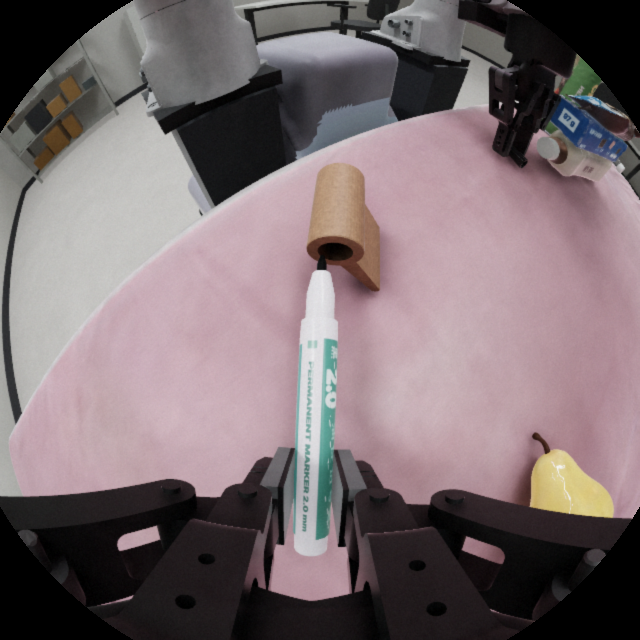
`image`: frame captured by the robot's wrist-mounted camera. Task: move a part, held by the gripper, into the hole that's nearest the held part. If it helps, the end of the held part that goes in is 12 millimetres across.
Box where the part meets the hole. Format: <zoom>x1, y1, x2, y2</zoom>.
<zoom>250, 210, 380, 340</zoom>
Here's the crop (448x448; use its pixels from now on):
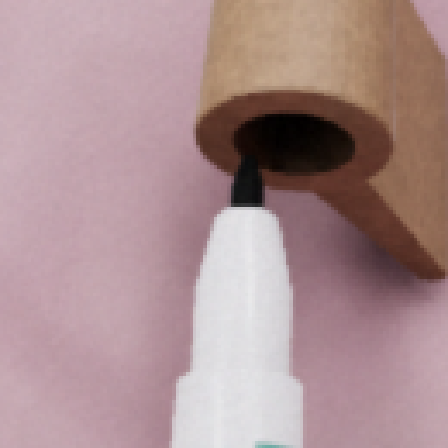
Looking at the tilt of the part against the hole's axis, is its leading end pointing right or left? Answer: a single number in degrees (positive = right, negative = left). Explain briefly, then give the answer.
Leading end at (249, 158)
30 mm back along its center line: (240, 376)
If it were straight, that would be at (226, 375)
The difference has a component of 13.4 px right
At about 8.26 px/mm, that's 13.4 / 8.26 = 1.6 mm
Its back end leans asin(1.6 / 30) = 3° that way, so its leading end points left
So: -3
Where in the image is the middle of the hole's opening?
(293, 145)
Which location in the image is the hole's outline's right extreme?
(354, 151)
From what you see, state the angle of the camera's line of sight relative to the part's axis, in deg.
60
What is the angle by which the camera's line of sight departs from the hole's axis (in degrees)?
59
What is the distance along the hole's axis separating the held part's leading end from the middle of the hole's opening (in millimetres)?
1.3
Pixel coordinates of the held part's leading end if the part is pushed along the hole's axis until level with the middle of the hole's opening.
(250, 150)
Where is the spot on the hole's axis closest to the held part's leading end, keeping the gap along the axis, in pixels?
(293, 153)
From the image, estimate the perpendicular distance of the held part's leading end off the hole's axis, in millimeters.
6.2
